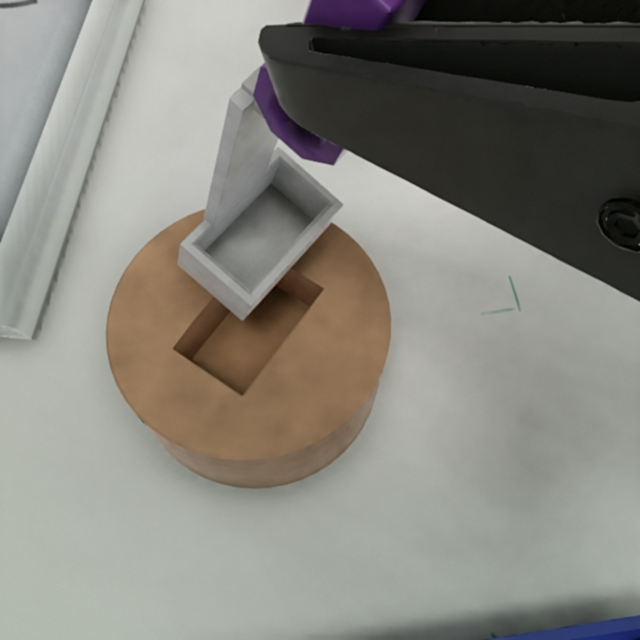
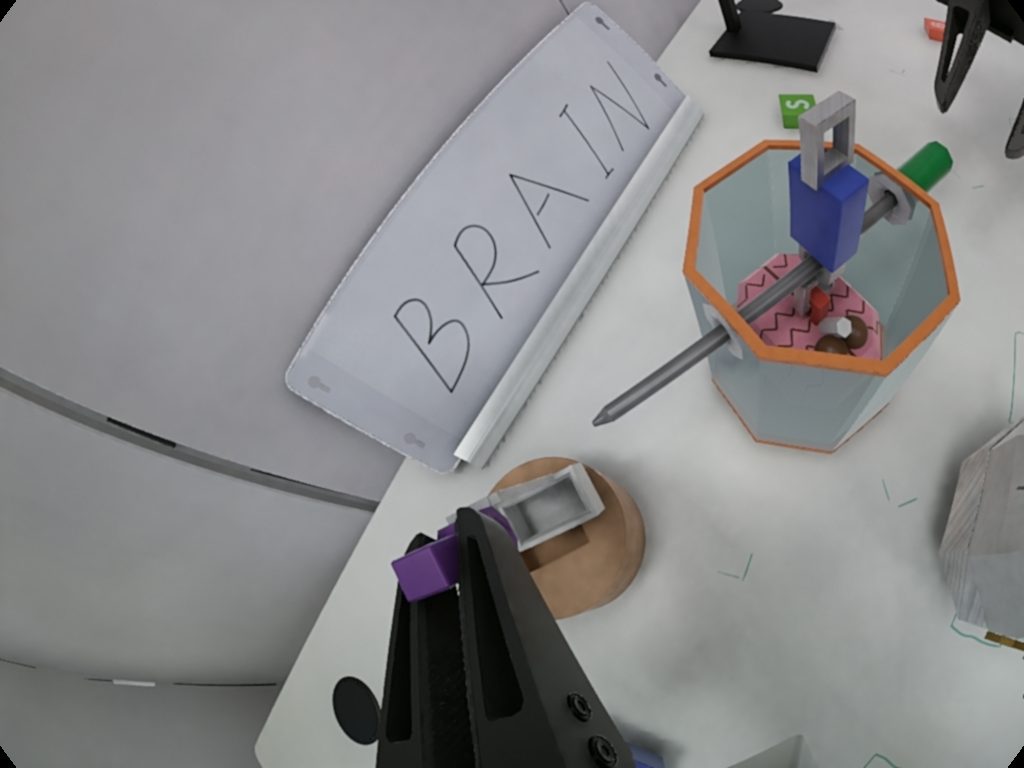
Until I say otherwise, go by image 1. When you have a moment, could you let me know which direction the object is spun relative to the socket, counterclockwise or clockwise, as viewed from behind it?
Clockwise
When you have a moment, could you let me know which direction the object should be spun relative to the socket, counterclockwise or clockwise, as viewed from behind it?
Counterclockwise
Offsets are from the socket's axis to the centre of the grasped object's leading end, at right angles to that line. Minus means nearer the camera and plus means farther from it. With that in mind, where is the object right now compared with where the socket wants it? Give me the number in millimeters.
+17 mm
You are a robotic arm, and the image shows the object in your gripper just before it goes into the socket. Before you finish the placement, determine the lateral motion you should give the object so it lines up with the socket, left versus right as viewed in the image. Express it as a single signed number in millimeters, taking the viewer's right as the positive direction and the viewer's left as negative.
-5 mm
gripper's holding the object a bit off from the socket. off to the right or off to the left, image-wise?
to the right
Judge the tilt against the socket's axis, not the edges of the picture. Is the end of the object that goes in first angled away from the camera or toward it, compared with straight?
away
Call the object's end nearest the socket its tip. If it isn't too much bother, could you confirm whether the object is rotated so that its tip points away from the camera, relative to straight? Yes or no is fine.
Yes
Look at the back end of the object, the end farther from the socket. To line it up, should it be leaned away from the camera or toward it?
Away
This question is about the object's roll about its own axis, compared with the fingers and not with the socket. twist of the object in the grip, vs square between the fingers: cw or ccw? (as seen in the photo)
cw
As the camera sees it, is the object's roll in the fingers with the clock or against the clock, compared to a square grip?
with the clock
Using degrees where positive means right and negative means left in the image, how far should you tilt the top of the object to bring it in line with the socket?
-11°
